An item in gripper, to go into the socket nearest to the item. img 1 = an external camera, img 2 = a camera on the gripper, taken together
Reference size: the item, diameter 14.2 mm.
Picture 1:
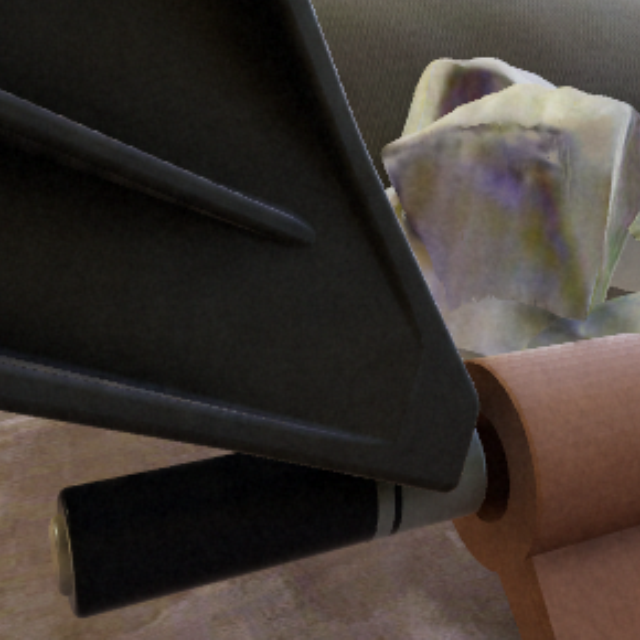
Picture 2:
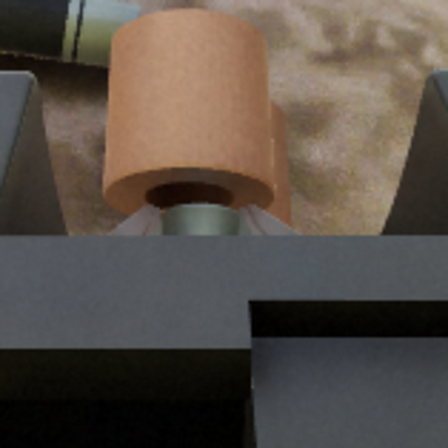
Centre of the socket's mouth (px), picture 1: [481, 466]
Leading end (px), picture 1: [470, 458]
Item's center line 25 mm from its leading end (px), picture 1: [288, 501]
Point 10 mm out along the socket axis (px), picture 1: [414, 482]
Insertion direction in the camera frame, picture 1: [0.84, -0.08, 0.54]
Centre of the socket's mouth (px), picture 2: [189, 197]
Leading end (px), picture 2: [200, 208]
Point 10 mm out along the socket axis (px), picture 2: [189, 260]
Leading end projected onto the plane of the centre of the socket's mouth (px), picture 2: [200, 194]
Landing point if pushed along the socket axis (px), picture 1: [486, 455]

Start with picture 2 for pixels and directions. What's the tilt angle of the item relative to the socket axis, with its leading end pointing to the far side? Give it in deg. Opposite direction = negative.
-1

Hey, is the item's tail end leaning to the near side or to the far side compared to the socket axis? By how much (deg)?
1° to the far side

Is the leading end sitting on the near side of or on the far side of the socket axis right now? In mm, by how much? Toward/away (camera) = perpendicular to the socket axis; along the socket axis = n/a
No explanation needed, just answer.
1.9 mm to the near side

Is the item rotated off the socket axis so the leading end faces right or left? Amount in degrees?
0°

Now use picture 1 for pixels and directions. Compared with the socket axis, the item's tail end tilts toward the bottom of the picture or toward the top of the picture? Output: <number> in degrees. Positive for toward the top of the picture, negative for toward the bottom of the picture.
-1

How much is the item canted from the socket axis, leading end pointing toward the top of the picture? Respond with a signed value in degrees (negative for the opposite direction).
1
